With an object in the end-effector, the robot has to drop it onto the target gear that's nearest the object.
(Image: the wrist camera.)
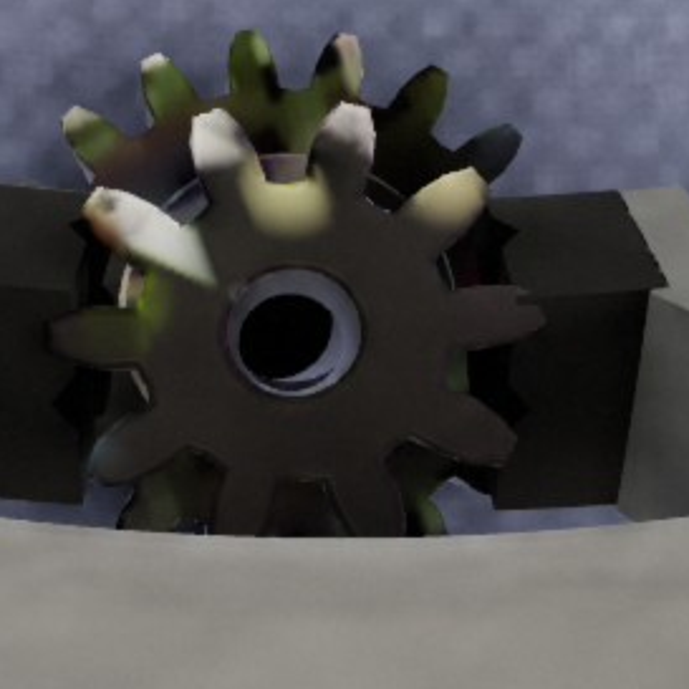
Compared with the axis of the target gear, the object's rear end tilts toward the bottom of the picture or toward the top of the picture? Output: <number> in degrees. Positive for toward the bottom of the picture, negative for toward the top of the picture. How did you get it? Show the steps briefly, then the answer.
Leading end at x=290, y=342
20 mm back along its center line: x=292, y=334
If it were straight, that would be at x=312, y=336
The difference has a component of 1.9 px toward the top of the picture
At about 15.07 px/mm, that's 1.9 / 15.07 = 0.1 mm
Its rear end leans asin(0.1 / 20) = 0° that way
Final answer: 0
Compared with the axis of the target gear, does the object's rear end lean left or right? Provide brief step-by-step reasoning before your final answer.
Leading end at x=290, y=342
20 mm back along its center line: x=292, y=334
If it were straight, that would be at x=312, y=336
The difference has a component of 20.0 px left
At about 16.02 px/mm, that's 20.0 / 16.02 = 1.2 mm
Its rear end leans asin(1.2 / 20) = 3° that way, so its leading end points right
Final answer: Left
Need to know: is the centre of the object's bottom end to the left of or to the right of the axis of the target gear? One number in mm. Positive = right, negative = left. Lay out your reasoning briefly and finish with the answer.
Leading end at x=290, y=342, target gear at x=290, y=311
Gap along the axis ≈ 3.2 mm
Pushed straight on, it lands at x=287, y=343
Its miss has a component of 3.5 px left
Scale that way ≈ 12.59 px/mm
Offset = 3.5 / 12.59 = 0.3 mm
Final answer: -0.3
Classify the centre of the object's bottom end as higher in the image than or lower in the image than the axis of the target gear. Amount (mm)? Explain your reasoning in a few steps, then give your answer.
Leading end at x=290, y=342, target gear at x=290, y=311
Gap along the axis ≈ 3.2 mm
Pushed straight on, it lands at x=287, y=343
Its miss has a component of 32.1 px toward the bottom of the picture
Scale that way ≈ 11.85 px/mm
Offset = 32.1 / 11.85 = 2.7 mm
Final answer: 2.7 mm lower
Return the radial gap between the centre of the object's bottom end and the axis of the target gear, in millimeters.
2.7
